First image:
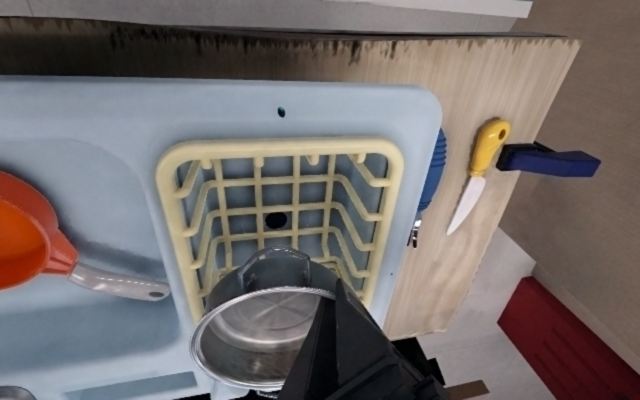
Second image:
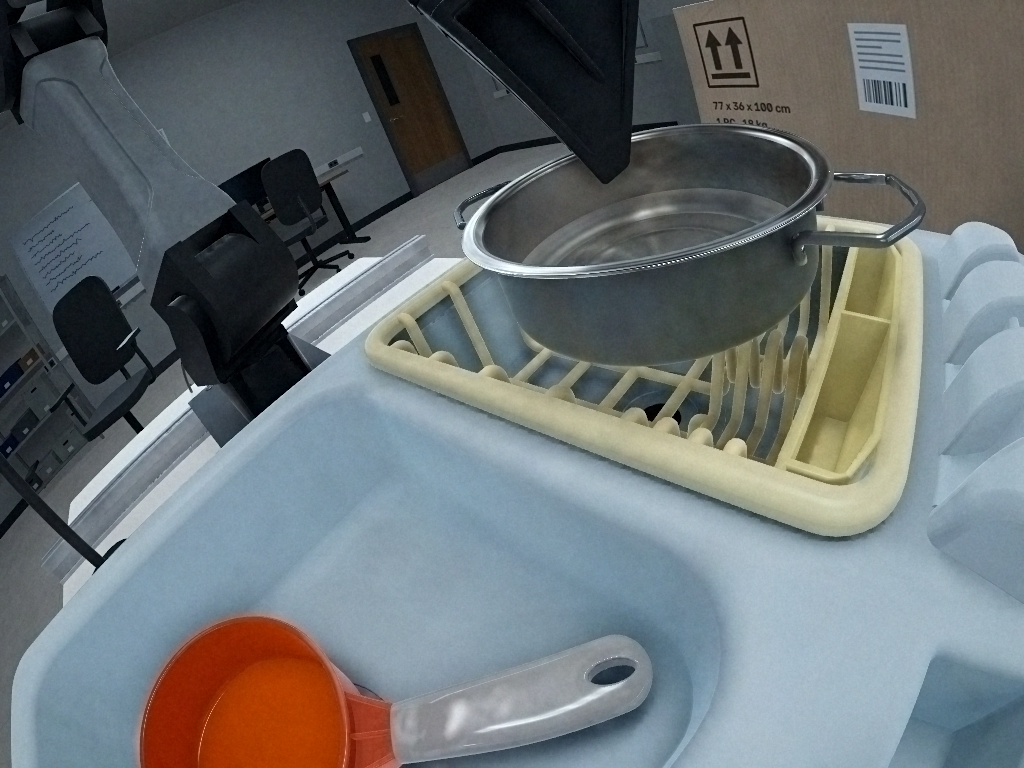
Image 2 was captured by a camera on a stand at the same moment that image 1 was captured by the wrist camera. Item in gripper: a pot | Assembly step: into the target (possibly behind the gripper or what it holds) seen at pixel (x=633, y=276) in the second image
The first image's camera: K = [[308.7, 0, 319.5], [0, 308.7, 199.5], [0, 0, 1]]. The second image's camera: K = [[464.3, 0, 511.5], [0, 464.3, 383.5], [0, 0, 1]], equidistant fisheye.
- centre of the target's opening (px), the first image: (289, 274)
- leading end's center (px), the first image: (278, 303)
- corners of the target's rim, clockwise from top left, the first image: (165, 159), (399, 151), (358, 338), (211, 362)
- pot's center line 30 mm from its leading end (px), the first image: (280, 345)
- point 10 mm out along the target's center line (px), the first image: (292, 286)
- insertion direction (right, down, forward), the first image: [-0.21, -0.54, 0.81]
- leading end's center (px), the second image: (662, 270)
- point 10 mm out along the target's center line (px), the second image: (626, 249)
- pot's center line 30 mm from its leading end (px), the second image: (639, 175)
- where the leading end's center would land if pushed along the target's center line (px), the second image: (666, 294)
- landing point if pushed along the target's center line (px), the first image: (277, 293)
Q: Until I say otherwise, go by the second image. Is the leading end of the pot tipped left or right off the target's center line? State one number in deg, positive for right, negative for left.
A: 2.0
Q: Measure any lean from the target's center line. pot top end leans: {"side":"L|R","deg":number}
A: {"side":"L","deg":2.0}
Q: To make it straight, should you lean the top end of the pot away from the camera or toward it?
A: away
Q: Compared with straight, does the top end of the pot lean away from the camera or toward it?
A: toward
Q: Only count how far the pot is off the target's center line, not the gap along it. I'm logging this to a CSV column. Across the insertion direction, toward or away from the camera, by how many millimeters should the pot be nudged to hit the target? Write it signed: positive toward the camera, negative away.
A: -16.1
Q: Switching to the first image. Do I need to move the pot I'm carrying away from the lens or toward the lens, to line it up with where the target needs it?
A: I need to move it toward the lens.
